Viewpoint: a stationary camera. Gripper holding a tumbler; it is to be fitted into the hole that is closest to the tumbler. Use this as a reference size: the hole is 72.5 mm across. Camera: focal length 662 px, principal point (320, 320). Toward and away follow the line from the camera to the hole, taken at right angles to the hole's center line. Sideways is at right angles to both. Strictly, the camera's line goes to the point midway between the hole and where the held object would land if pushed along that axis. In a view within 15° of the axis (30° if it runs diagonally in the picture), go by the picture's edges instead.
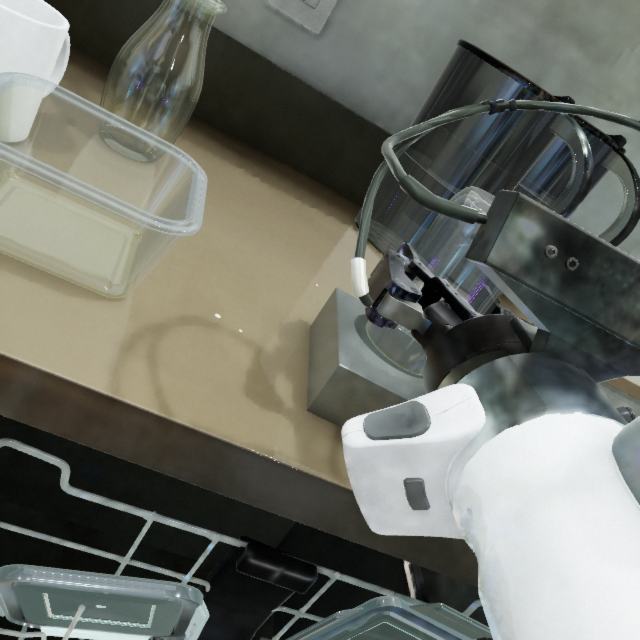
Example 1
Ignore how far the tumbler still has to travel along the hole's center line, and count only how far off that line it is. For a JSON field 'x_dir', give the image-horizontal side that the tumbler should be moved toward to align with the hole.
left

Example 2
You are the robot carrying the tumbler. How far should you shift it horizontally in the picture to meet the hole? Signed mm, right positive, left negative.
-4.9 mm
